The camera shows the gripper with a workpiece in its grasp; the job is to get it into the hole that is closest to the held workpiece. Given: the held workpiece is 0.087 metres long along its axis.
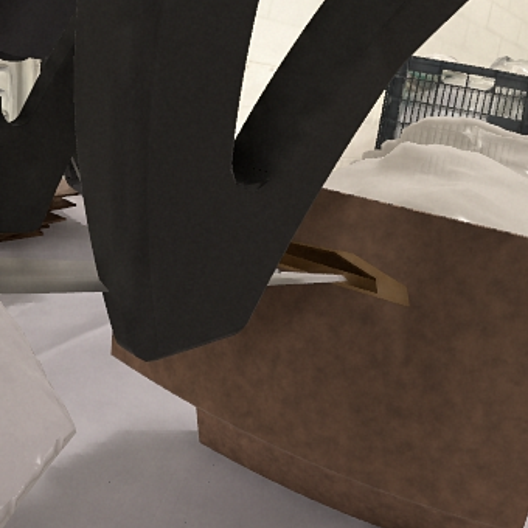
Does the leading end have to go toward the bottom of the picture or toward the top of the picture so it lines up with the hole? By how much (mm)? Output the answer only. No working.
Up, 5 mm

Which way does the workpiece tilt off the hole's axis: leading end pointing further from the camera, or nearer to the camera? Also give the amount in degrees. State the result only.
Further, 1 degree

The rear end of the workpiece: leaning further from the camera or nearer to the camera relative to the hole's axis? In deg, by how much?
Nearer, 1 degree

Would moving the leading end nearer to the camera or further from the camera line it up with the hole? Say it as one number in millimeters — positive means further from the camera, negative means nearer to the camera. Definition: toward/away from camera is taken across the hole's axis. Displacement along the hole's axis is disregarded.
-1

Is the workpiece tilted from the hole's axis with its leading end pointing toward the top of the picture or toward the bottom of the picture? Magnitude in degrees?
0 degrees
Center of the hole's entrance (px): (267, 245)
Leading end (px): (251, 271)
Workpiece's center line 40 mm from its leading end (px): (64, 269)
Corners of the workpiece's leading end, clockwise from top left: (182, 264), (338, 274), (338, 278), (182, 268)
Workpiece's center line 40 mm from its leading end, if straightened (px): (60, 272)
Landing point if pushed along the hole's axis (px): (261, 271)
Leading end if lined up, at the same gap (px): (257, 244)
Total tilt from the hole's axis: 2 degrees
